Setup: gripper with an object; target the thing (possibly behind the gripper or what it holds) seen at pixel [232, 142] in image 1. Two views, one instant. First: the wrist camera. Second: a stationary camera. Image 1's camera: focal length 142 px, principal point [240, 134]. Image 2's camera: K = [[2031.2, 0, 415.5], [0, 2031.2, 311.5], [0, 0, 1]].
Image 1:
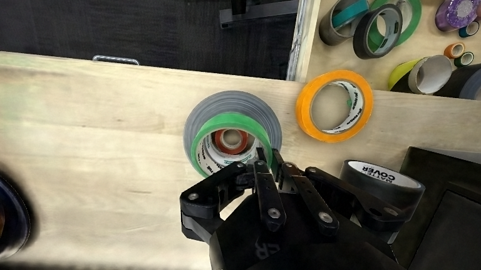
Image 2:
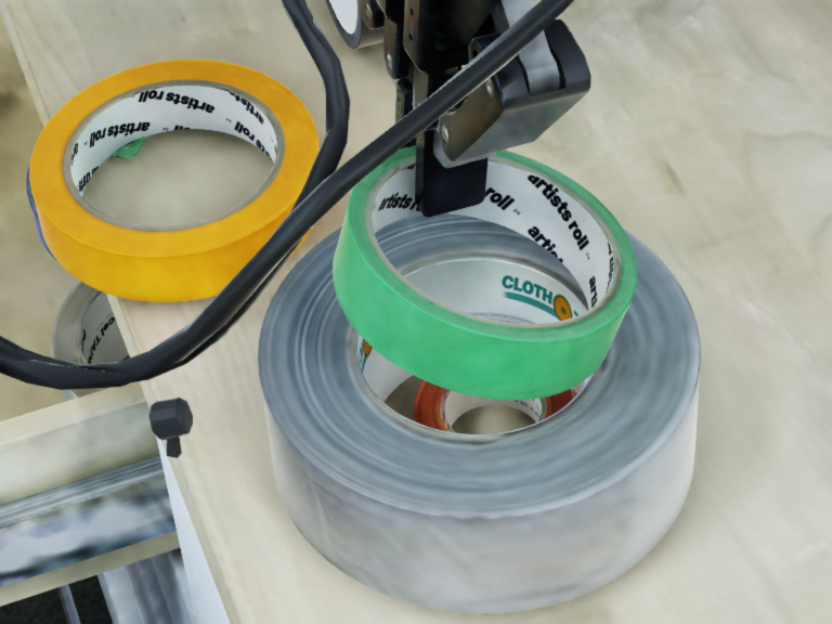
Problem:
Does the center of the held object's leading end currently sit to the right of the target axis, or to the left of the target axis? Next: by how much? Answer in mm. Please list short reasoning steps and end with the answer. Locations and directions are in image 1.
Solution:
Leading end at [233, 146], target at [232, 142]
Gap along the axis ≈ 19.4 mm
Pushed straight on, it lands at [233, 142]
Its miss has a component of 1.4 px right
Scale that way ≈ 0.71 px/mm
Offset = 1.4 / 0.71 = 2.0 mm
=> 2.0 mm right
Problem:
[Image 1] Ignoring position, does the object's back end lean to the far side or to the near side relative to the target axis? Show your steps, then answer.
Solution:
Leading end at [233, 146]
20 mm back along its center line: [231, 156]
If it were straight, that would be at [232, 151]
The difference has a component of 4.8 px to the far side
At about 0.83 px/mm, that's 4.8 / 0.83 = 5.8 mm
Its back end leans asin(5.8 / 20) = 17° that way, so its leading end points to the near side
=> far side
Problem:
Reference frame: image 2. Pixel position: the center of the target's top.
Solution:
[478, 341]
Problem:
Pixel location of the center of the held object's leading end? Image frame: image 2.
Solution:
[473, 295]
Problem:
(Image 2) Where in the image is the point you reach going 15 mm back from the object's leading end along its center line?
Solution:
[485, 260]
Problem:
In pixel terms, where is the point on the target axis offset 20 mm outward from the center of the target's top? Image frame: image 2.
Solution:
[476, 298]
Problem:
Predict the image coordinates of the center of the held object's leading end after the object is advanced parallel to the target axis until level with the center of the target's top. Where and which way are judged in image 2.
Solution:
[474, 337]
